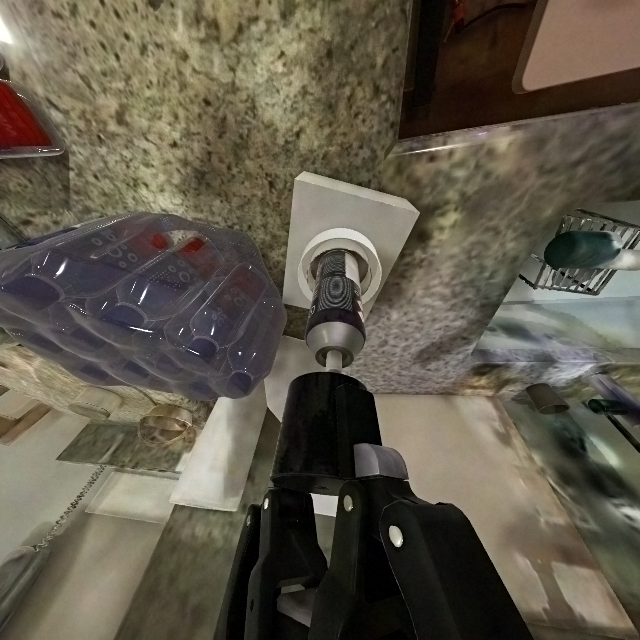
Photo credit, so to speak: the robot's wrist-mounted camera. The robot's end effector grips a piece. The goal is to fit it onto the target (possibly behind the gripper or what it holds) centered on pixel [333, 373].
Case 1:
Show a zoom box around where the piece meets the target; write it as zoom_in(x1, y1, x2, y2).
zoom_in(260, 320, 400, 460)
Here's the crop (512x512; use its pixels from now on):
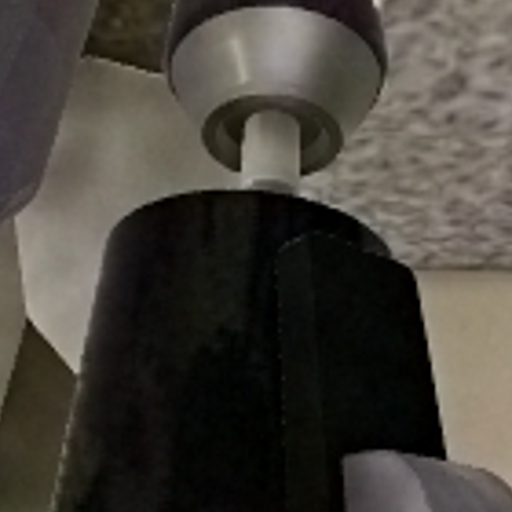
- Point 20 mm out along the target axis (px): (265, 294)
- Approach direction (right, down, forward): [0.09, -0.67, 0.73]
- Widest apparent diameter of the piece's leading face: 293 px
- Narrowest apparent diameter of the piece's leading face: 143 px
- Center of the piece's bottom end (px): (248, 270)
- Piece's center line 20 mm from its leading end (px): (241, 389)
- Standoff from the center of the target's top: 17.1 mm
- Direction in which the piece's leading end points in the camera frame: [0.09, -0.67, 0.74]
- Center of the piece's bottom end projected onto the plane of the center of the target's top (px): (253, 188)
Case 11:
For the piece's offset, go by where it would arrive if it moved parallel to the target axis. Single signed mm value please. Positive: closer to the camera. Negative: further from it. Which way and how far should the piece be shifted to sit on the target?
-2.7
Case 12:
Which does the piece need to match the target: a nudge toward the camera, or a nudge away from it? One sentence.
It needs a nudge away from the camera.
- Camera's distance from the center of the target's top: 14.9 cm
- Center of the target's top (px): (269, 196)
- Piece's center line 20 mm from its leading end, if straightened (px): (241, 389)
